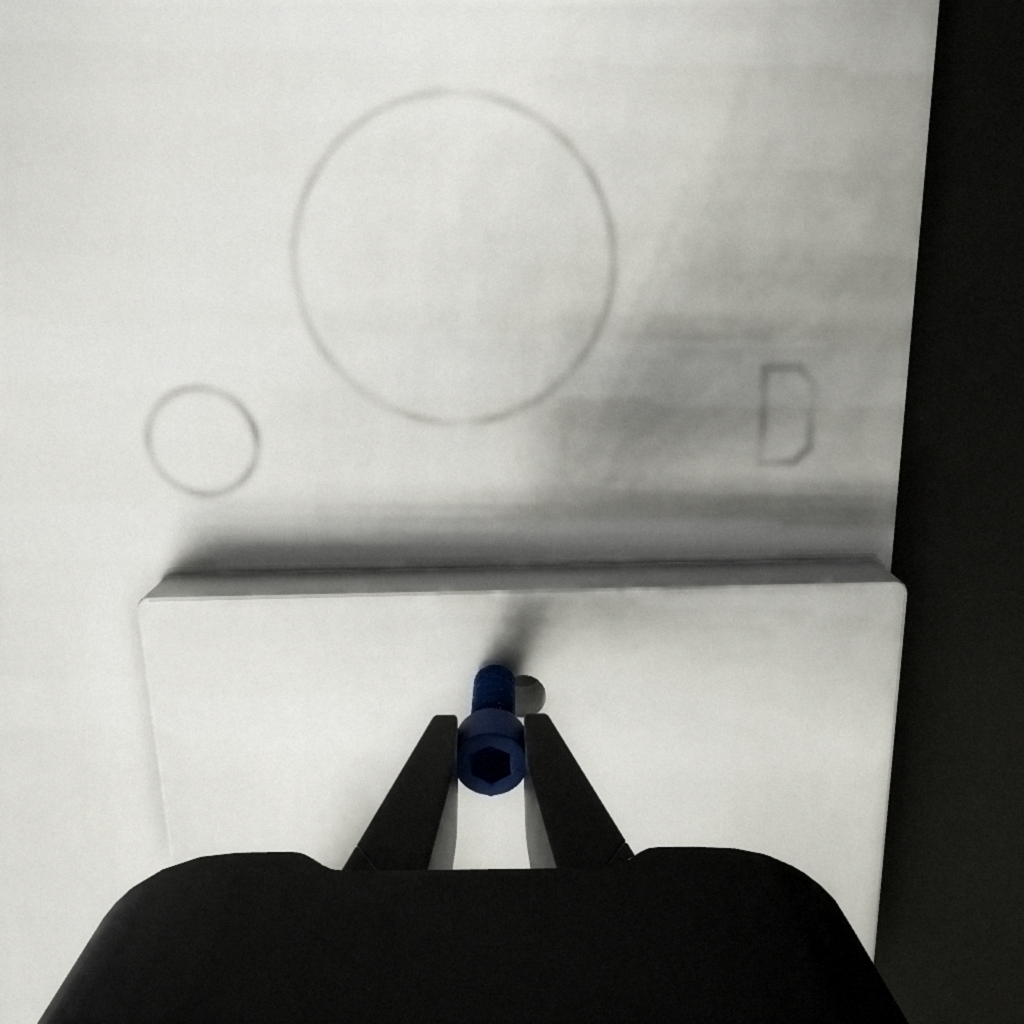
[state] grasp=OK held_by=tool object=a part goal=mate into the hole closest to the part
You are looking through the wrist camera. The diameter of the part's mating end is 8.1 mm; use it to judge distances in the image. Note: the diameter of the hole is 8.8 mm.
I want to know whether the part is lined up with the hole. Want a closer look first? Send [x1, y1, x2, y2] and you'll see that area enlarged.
[410, 620, 580, 790]
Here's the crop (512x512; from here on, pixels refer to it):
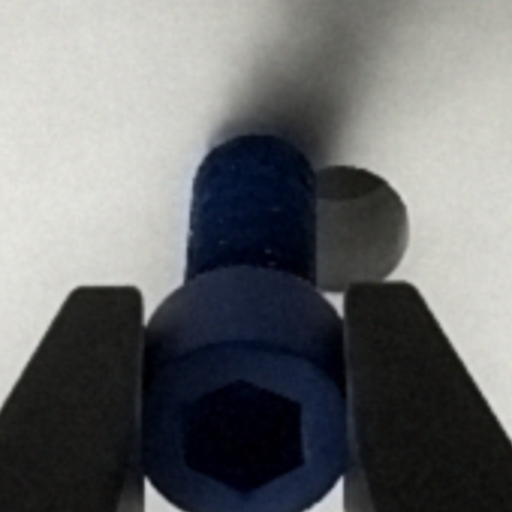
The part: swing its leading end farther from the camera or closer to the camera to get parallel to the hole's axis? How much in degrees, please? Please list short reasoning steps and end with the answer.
Leading end at [254, 185]
20 mm back along its center line: [246, 354]
If it were straight, that would be at [249, 330]
The difference has a component of 24.0 px farther from the camera
At about 15.36 px/mm, that's 24.0 / 15.36 = 1.6 mm
Its back end leans asin(1.6 / 20) = 5° that way, so its leading end points closer to the camera
Final answer: Farther, 5 deg
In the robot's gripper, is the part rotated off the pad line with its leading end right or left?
Right
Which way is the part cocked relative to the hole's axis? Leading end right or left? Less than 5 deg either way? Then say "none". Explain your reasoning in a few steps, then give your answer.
Leading end at [254, 185]
20 mm back along its center line: [246, 354]
If it were straight, that would be at [249, 330]
The difference has a component of 2.9 px left
At about 16.94 px/mm, that's 2.9 / 16.94 = 0.2 mm
Its back end leans asin(0.2 / 20) = 1° that way, so its leading end points right
Final answer: none
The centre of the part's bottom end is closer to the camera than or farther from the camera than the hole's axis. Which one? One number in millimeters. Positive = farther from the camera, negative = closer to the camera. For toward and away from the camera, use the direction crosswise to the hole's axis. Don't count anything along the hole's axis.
-3.5
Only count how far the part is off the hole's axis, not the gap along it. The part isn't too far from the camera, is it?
No, it isn't.
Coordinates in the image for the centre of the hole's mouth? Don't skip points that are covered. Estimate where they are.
[341, 230]
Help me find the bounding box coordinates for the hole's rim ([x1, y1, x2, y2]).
[273, 168, 408, 291]
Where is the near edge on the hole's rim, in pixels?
[341, 167]
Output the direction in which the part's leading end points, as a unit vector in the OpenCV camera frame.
[0.01, -0.33, 0.94]
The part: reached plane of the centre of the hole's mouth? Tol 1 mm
Yes
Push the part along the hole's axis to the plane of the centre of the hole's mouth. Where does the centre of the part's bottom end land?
[255, 181]
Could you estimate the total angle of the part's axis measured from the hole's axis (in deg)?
5 deg
